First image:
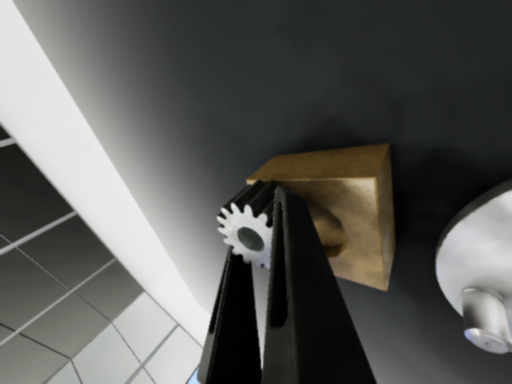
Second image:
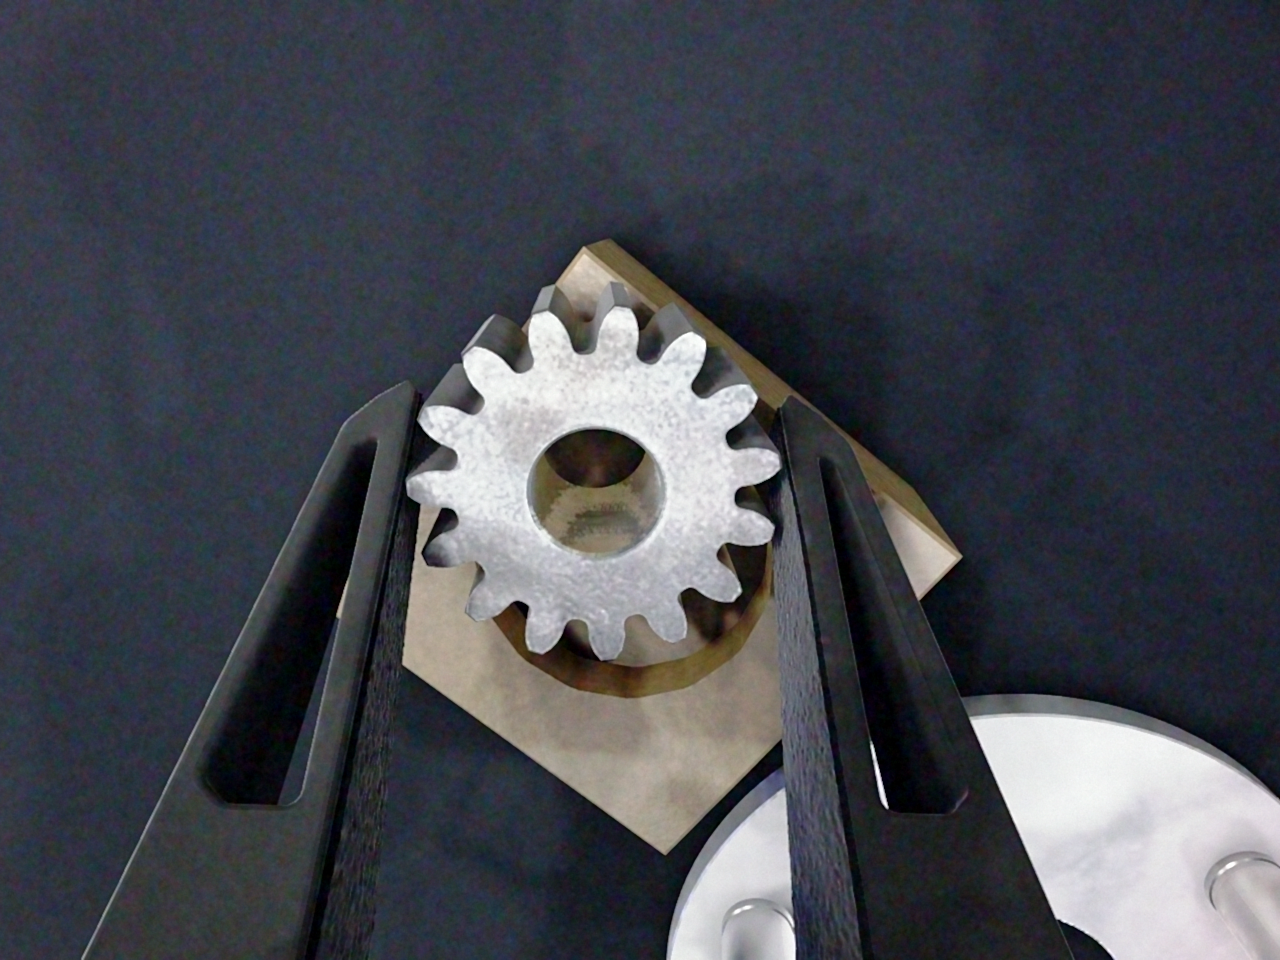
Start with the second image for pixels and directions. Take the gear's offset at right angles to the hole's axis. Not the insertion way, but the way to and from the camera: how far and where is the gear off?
18.4 mm too close to the camera
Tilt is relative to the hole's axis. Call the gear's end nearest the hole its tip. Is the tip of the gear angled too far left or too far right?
Too far left
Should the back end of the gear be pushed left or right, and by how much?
Left, 7°
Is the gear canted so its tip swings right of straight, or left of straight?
Left
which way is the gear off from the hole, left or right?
left
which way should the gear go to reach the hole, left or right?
right
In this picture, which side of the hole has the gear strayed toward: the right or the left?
It has strayed toward the left.
